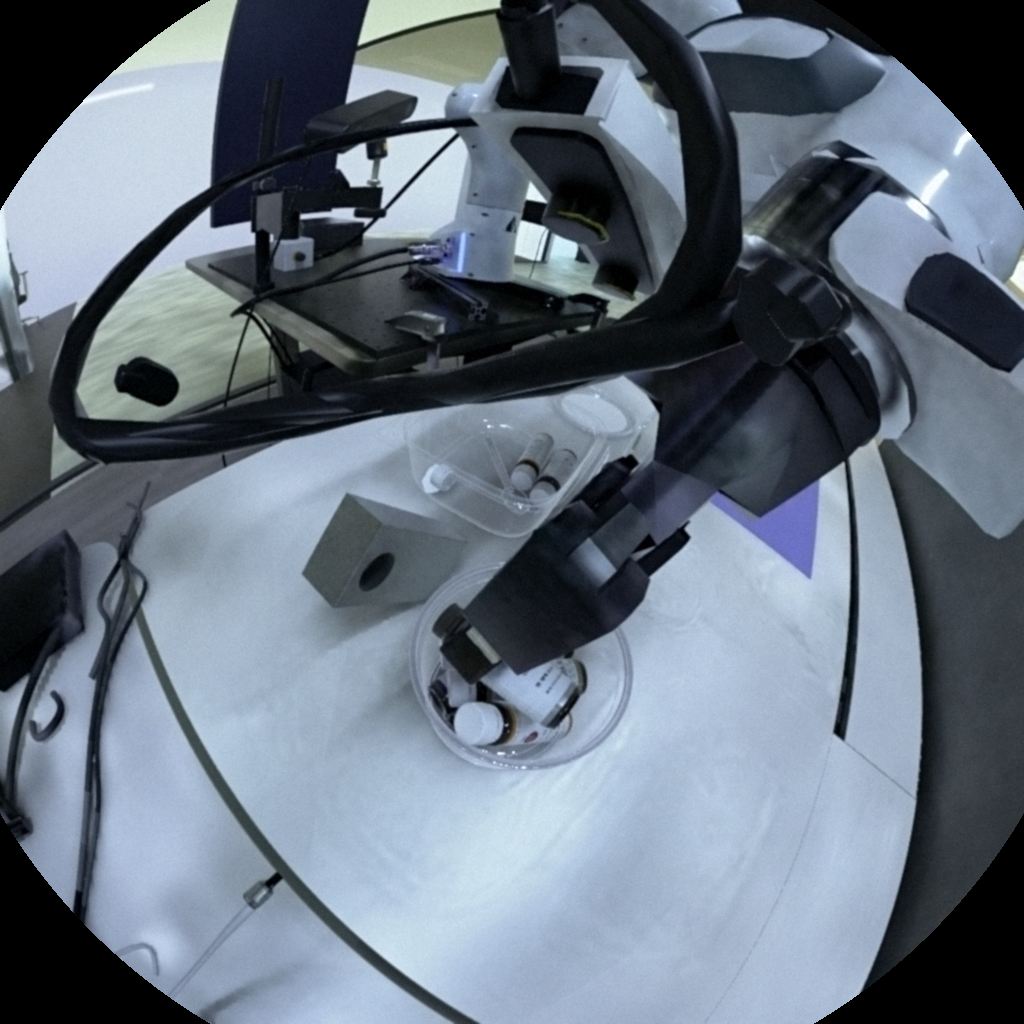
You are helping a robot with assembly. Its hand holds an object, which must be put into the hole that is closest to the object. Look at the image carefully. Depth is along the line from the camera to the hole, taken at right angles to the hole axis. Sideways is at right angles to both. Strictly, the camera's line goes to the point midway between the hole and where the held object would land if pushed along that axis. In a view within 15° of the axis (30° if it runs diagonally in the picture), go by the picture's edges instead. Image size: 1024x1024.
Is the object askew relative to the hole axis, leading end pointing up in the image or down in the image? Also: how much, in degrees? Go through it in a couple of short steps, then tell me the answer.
Leading end at (444, 618)
50 mm back along its center line: (531, 684)
If it were straight, that would be at (531, 685)
The difference has a component of 0.3 px up in the image
At about 2.24 px/mm, that's 0.3 / 2.24 = 0.1 mm
Its rear end leans asin(0.1 / 50) = 0° that way
Final answer: 0 deg
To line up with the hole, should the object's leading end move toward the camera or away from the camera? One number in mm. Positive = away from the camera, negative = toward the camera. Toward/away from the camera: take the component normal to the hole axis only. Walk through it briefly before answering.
Leading end at (444, 618), hole at (377, 572)
Gap along the axis ≈ 44.8 mm
Pushed straight in, it lands at (379, 562)
Its miss has a component of 4.9 px toward the camera
Scale that way ≈ 0.91 px/mm
Offset = 4.9 / 0.91 = 5.4 mm
Final answer: +5.4
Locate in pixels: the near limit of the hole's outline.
(368, 564)
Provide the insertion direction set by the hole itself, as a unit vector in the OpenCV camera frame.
[-0.79, -0.54, 0.30]
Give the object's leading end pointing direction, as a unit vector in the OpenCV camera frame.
[-0.79, -0.53, 0.30]
